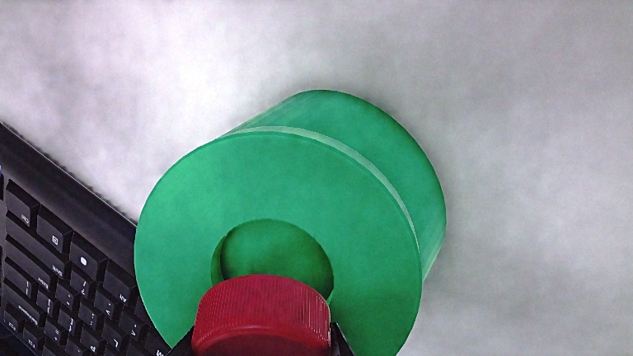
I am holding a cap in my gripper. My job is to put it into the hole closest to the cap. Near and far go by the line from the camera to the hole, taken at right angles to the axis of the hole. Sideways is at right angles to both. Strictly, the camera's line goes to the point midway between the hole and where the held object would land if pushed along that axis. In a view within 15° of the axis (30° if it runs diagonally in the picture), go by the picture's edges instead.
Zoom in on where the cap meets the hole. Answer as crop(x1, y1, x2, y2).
crop(180, 136, 400, 356)
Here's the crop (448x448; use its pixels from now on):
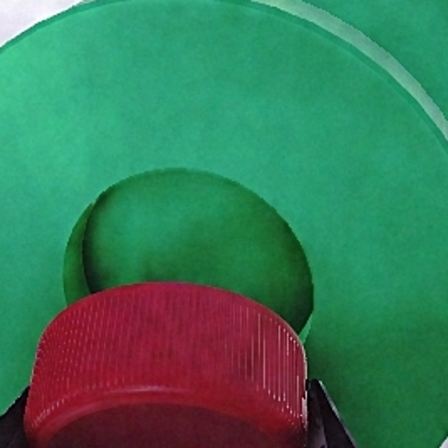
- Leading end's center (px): (172, 365)
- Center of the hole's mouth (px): (185, 290)
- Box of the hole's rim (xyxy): [62, 168, 313, 404]
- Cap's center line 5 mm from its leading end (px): (169, 405)
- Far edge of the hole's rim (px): (135, 388)
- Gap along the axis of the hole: 14.4 mm
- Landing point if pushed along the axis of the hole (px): (201, 306)
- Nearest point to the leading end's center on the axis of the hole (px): (155, 347)
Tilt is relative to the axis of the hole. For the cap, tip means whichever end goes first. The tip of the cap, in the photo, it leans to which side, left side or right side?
left
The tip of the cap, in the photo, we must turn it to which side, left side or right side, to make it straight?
right
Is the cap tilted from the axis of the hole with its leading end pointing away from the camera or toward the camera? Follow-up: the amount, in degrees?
20 degrees toward
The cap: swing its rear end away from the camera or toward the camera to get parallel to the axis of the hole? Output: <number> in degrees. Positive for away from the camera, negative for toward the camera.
-20
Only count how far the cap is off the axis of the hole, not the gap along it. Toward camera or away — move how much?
1.1 mm toward the camera.
